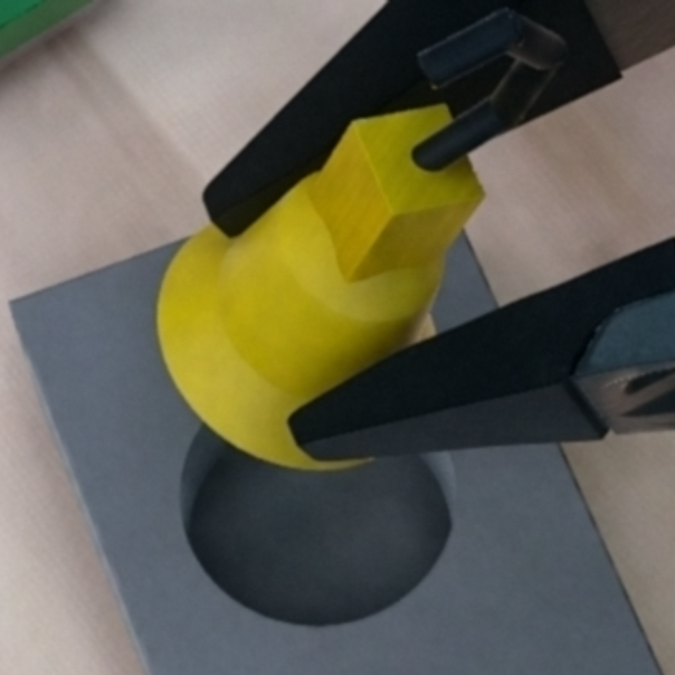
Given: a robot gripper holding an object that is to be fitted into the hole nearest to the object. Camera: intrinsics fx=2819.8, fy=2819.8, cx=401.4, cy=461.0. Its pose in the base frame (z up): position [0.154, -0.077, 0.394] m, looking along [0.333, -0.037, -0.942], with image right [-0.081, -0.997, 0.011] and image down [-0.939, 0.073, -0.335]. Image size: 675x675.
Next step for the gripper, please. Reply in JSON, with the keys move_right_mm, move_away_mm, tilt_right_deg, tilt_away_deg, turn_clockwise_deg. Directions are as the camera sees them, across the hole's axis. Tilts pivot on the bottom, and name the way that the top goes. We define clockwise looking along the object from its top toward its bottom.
{"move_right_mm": 1.2, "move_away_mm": -7.2, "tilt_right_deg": -19, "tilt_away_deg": -5, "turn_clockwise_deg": 0}

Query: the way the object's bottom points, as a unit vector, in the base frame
[-0.08, 0.33, -0.94]

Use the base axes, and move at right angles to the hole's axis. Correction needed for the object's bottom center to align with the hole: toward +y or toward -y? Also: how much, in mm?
-y, 1 mm

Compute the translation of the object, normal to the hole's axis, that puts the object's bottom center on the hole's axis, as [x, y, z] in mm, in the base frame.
[-7.2, -1.1, 0.0]
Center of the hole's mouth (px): (317, 493)
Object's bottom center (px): (299, 336)
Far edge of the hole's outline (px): (310, 364)
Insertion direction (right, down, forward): [-0.01, 0.33, 0.94]
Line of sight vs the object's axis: 33 degrees
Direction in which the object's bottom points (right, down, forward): [-0.33, 0.41, 0.85]
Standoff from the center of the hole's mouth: 38 mm
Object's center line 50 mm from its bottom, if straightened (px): (288, 156)
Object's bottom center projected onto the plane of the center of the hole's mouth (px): (306, 442)
